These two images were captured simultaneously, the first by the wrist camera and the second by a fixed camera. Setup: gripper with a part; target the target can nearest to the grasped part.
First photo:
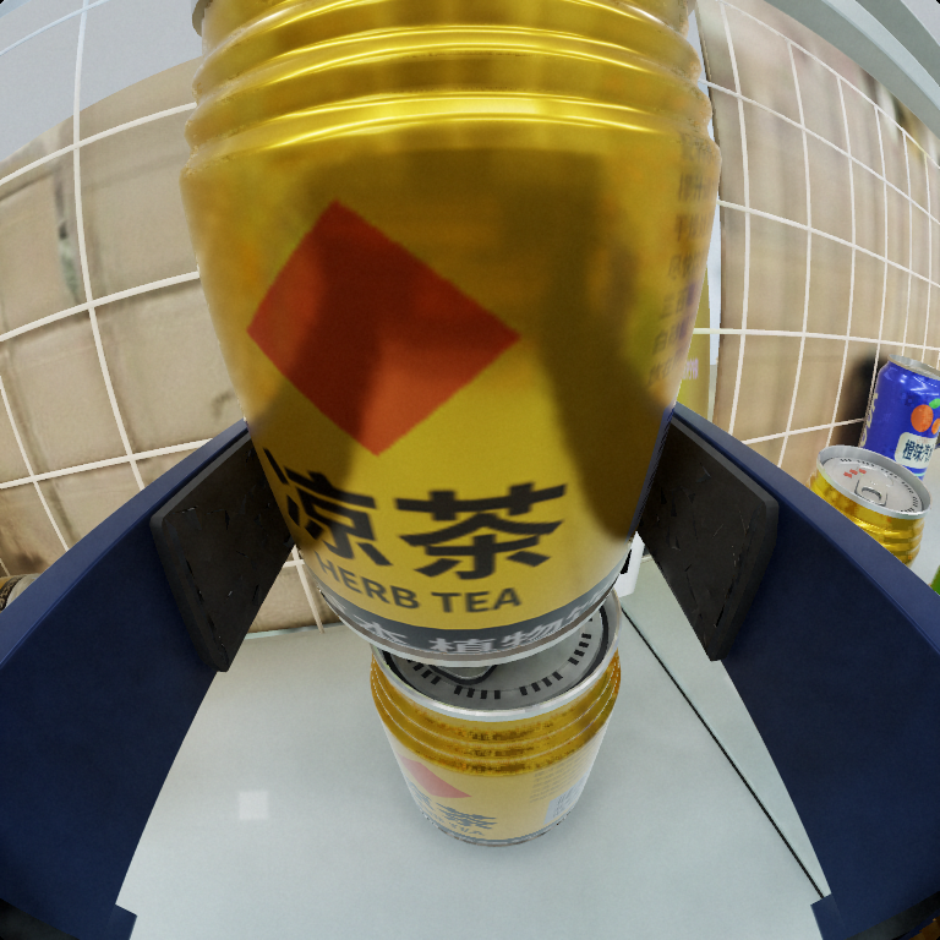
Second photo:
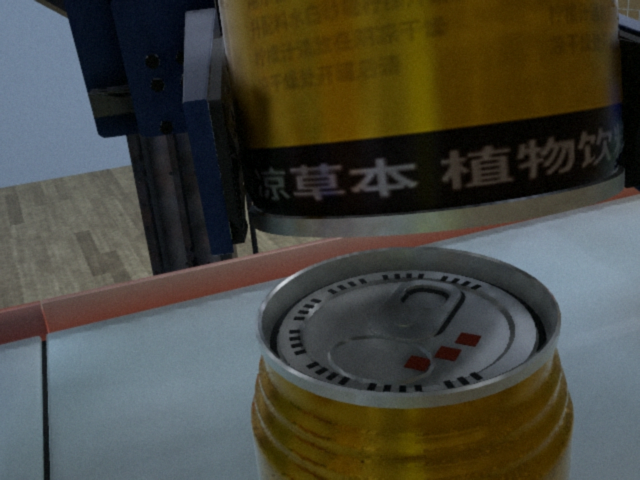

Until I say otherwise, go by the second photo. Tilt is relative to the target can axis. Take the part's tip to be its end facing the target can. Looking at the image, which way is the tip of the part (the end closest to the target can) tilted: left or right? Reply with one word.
right
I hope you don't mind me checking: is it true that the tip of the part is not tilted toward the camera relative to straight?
No
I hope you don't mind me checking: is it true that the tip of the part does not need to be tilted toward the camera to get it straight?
Yes
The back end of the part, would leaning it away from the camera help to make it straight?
No
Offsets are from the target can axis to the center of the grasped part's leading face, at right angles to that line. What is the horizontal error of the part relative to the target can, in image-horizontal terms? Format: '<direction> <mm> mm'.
right 5.6 mm
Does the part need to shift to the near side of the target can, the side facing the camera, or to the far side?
far
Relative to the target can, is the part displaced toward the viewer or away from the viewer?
Toward the viewer
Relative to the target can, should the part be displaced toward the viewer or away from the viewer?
Away from the viewer
